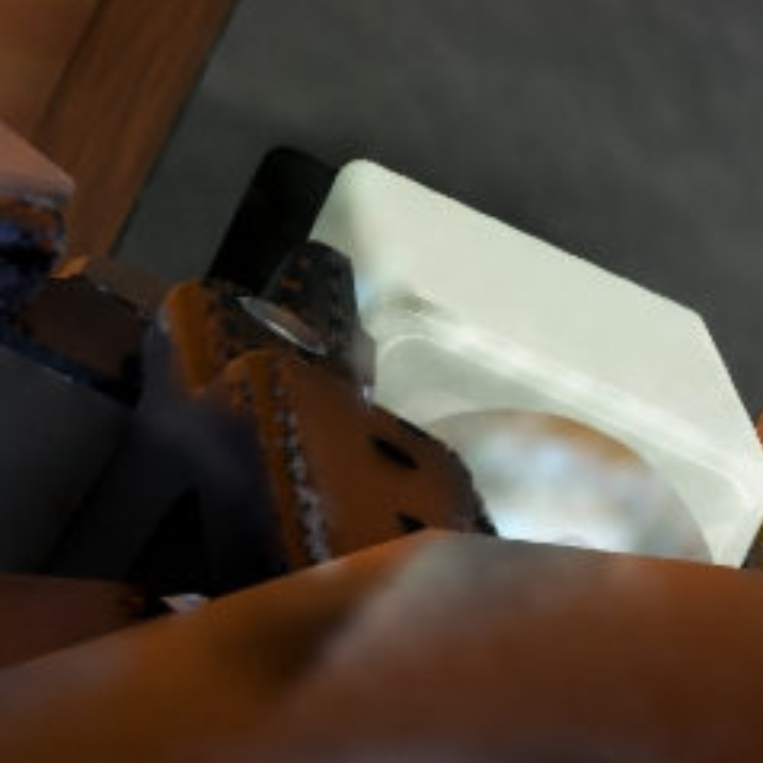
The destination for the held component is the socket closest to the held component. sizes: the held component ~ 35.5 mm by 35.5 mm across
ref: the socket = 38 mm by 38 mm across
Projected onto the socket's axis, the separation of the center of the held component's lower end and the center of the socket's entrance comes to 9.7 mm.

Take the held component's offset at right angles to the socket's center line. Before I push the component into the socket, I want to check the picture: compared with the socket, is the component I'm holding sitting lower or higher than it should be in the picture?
higher

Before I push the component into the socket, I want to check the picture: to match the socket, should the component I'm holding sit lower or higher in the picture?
lower

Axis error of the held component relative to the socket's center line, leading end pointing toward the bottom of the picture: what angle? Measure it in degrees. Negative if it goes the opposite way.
-10

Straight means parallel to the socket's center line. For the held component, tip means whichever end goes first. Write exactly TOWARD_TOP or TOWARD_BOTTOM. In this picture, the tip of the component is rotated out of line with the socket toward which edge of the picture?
TOWARD_TOP

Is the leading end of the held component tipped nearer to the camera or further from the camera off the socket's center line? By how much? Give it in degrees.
Further, 19°

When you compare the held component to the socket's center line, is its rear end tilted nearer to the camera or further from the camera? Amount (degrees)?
Nearer, 19°

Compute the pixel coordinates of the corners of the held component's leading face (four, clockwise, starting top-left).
(348, 150), (712, 318), (540, 674), (179, 512)

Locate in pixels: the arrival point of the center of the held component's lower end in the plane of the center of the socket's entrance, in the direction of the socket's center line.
(403, 404)

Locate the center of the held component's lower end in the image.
(445, 415)

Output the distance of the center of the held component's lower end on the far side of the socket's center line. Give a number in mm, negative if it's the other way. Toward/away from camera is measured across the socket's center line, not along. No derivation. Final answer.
4.1

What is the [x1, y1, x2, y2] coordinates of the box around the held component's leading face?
[179, 150, 712, 674]

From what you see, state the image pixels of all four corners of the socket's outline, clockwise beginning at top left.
(272, 135), (606, 316), (440, 682), (86, 521)

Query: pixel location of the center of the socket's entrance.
(358, 414)

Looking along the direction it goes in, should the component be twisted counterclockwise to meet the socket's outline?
No.
